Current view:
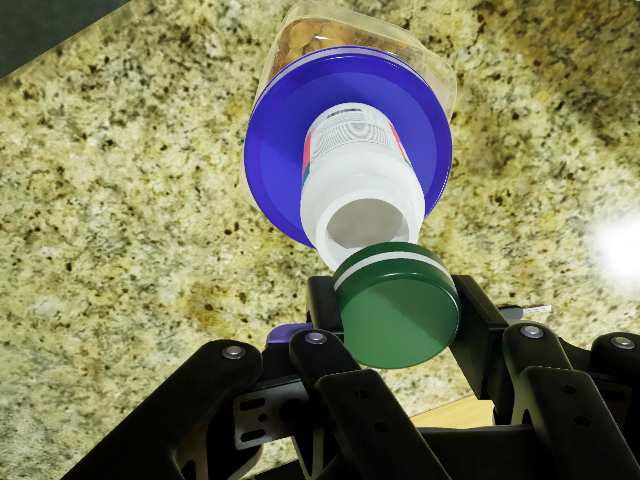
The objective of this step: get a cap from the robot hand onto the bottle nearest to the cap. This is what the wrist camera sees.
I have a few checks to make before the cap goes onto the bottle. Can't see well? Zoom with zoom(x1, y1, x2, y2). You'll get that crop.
zoom(290, 120, 530, 360)
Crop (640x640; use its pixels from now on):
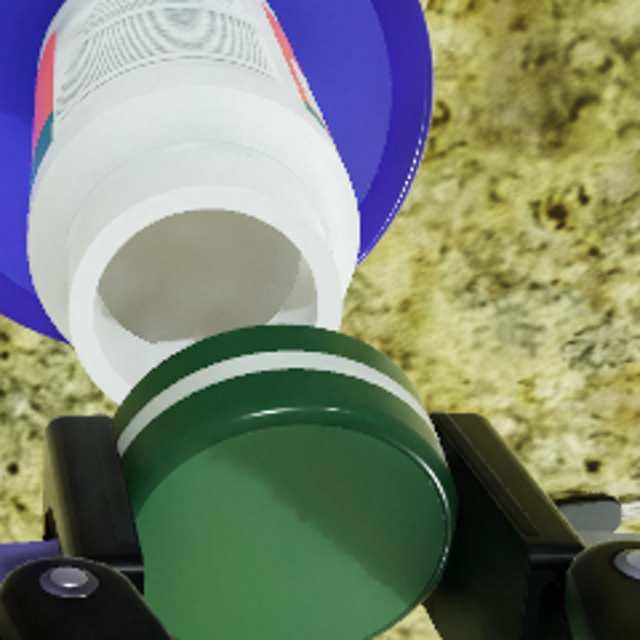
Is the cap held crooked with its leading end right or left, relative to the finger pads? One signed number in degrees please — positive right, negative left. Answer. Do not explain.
0
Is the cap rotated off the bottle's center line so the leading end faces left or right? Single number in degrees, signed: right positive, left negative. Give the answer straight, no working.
-1
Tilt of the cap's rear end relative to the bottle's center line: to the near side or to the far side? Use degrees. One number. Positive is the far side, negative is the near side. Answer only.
+7
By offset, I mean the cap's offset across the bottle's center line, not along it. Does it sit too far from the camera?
Yes.
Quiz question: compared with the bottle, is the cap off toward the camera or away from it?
Away from it
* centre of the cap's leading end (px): [265, 460]
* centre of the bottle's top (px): [205, 312]
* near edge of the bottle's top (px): [179, 187]
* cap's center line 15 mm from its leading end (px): [285, 549]
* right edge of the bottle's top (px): [342, 285]
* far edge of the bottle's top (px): [228, 427]
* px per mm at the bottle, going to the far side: 6.4
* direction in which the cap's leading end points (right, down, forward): [-0.04, -0.56, 0.83]
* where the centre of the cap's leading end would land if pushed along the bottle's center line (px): [233, 316]
